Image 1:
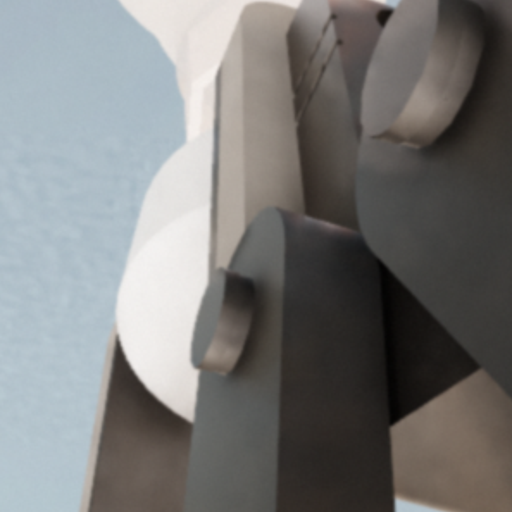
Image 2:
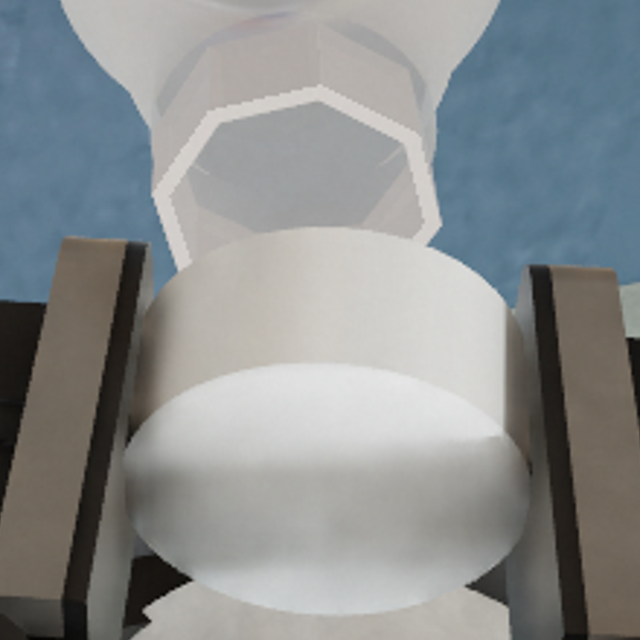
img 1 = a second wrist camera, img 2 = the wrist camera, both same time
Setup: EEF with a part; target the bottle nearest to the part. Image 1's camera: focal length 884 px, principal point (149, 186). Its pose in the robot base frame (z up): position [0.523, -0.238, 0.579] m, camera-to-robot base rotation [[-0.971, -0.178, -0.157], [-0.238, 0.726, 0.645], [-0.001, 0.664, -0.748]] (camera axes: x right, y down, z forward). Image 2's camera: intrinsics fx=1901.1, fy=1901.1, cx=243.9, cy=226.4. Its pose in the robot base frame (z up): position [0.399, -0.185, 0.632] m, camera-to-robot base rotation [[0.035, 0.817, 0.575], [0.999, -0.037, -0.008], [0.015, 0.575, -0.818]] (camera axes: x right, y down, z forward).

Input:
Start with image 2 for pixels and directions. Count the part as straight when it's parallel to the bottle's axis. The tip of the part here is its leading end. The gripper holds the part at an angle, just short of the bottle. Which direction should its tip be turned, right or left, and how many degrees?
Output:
Left, 5.4 degrees

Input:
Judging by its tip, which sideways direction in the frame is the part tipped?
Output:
Right

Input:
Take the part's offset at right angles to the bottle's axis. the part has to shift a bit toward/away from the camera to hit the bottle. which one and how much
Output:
toward, 1.9 mm

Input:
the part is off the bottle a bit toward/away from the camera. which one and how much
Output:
away, 1.9 mm

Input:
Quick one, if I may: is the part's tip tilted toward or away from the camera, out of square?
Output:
Toward

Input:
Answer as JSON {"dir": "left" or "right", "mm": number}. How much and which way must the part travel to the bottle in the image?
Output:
{"dir": "left", "mm": 1.8}

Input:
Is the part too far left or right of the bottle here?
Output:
right
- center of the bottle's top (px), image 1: (290, 119)
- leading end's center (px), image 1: (288, 244)
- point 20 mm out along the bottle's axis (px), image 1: (313, 243)
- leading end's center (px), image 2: (330, 363)
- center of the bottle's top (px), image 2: (297, 210)
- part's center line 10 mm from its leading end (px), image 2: (326, 464)
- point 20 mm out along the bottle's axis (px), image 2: (307, 356)
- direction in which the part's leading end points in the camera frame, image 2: [0.07, -0.71, 0.70]
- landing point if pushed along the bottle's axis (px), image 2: (319, 226)
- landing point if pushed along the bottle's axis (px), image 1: (270, 129)

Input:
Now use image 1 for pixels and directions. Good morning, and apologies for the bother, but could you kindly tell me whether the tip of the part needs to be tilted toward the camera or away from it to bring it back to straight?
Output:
Toward

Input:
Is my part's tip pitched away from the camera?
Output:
Yes.

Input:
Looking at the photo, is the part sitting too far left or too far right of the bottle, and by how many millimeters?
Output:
Too far left, 2.4 mm

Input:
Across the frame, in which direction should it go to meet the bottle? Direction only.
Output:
right
